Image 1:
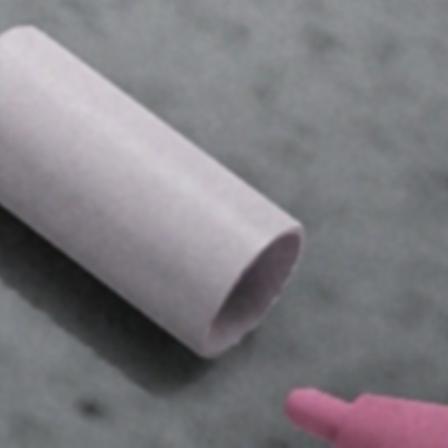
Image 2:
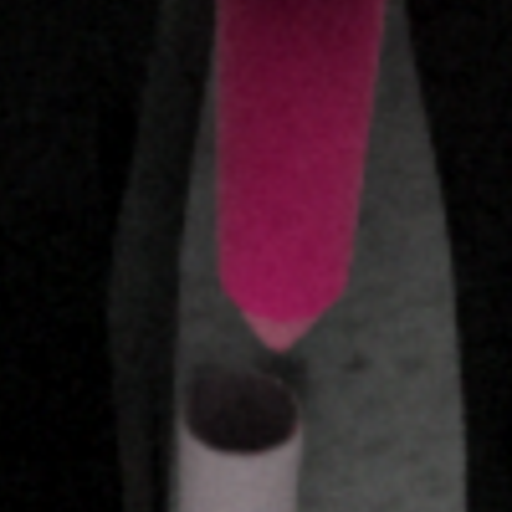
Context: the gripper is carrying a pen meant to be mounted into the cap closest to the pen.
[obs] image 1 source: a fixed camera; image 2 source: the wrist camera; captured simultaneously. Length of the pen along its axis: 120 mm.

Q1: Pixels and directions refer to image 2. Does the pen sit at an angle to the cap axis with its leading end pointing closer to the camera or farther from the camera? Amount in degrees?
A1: 15° farther
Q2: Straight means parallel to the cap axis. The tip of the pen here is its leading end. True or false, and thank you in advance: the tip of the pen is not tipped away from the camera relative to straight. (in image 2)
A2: False
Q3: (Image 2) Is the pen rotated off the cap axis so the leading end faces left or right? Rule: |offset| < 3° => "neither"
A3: neither
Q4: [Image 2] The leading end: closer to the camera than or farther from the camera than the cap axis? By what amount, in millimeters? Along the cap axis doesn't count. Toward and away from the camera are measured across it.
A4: 4.9 mm farther
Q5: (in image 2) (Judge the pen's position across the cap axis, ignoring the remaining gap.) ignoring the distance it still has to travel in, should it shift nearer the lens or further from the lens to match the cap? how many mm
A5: nearer the lens, 4.9 mm
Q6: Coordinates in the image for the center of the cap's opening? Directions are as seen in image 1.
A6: [254, 292]
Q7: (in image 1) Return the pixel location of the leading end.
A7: [291, 402]
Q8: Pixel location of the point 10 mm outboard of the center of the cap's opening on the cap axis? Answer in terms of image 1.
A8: [333, 352]
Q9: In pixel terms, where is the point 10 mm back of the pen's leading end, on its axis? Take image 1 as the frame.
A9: [380, 440]
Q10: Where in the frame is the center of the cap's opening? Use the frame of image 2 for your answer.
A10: [241, 412]
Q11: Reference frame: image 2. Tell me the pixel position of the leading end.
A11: [278, 342]
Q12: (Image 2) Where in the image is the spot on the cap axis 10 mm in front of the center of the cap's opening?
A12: [243, 368]
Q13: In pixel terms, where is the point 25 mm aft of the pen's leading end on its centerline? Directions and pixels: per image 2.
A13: [284, 258]
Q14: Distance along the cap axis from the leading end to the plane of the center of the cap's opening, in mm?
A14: 10.0 mm
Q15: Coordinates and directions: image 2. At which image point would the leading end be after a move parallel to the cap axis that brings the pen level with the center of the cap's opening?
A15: [275, 386]
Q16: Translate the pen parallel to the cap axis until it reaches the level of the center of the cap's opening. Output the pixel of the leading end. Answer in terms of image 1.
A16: [211, 342]
